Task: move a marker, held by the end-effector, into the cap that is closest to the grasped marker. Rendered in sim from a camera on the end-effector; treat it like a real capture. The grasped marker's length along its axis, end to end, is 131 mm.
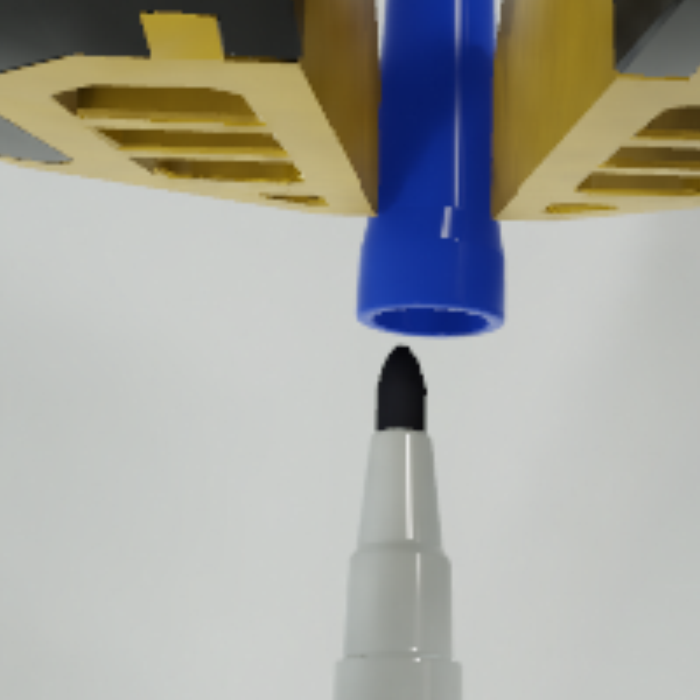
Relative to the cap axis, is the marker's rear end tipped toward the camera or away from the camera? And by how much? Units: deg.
Toward, 9°
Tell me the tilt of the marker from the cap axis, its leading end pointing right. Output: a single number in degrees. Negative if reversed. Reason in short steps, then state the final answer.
Leading end at (401, 346)
20 mm back along its center line: (399, 561)
If it were straight, that would be at (394, 566)
The difference has a component of 4.6 px right
At about 11.22 px/mm, that's 4.6 / 11.22 = 0.4 mm
Its rear end leans asin(0.4 / 20) = 1° that way, so its leading end points left
=> -1
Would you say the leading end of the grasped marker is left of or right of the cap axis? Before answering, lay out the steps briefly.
Leading end at (401, 346), cap at (430, 322)
Gap along the axis ≈ 2.8 mm
Pushed straight in, it lands at (402, 315)
Its miss has a component of 27.8 px left
Scale that way ≈ 10.93 px/mm
Offset = 27.8 / 10.93 = 2.5 mm
=> Left
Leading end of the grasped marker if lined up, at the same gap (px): (429, 352)
